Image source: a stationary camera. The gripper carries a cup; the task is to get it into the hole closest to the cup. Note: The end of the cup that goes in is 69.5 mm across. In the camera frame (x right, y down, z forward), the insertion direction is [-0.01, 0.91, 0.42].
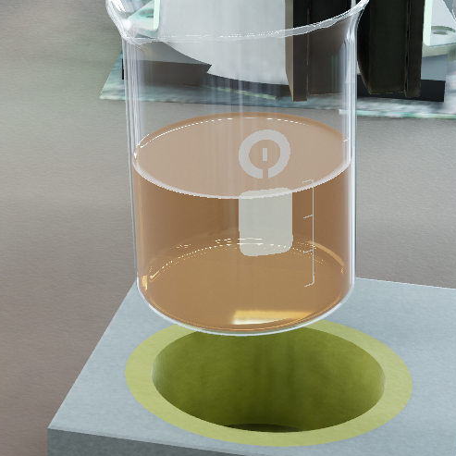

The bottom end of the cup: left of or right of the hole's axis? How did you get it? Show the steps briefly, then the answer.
Lower end at [245, 289], hole at [268, 374]
Gap along the axis ≈ 28.9 mm
Pushed straight in, it lands at [242, 369]
Its miss has a component of 26.0 px left
Scale that way ≈ 3.11 px/mm
Offset = 26.0 / 3.11 = 8.4 mm
=> Left

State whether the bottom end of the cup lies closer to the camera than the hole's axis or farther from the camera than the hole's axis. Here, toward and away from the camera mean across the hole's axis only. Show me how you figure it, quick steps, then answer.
Lower end at [245, 289], hole at [268, 374]
Gap along the axis ≈ 28.9 mm
Pushed straight in, it lands at [242, 369]
Its miss has a component of 3.3 px farther from the camera
Scale that way ≈ 1.44 px/mm
Offset = 3.3 / 1.44 = 2.3 mm
=> Farther

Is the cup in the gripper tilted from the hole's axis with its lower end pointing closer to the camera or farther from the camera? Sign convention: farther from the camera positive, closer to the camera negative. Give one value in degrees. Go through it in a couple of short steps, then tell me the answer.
Lower end at [245, 289]
50 mm back along its center line: [241, 143]
If it were straight, that would be at [252, 141]
The difference has a component of 2.4 px closer to the camera
At about 1.16 px/mm, that's 2.4 / 1.16 = 2.1 mm
Its top leans asin(2.1 / 50) = 2° that way, so its lower end points farther from the camera
=> 2

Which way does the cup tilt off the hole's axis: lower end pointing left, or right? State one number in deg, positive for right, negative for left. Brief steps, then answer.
Lower end at [245, 289]
50 mm back along its center line: [241, 143]
If it were straight, that would be at [252, 141]
The difference has a component of 10.0 px left
At about 3.28 px/mm, that's 10.0 / 3.28 = 3.0 mm
Its top leans asin(3.0 / 50) = 3° that way, so its lower end points right
=> 3

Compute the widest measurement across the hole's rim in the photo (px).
234

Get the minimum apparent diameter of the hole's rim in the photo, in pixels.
109

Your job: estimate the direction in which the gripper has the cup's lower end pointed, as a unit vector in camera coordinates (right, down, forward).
[0.06, 0.89, 0.45]

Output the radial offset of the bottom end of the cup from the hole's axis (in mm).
8.7
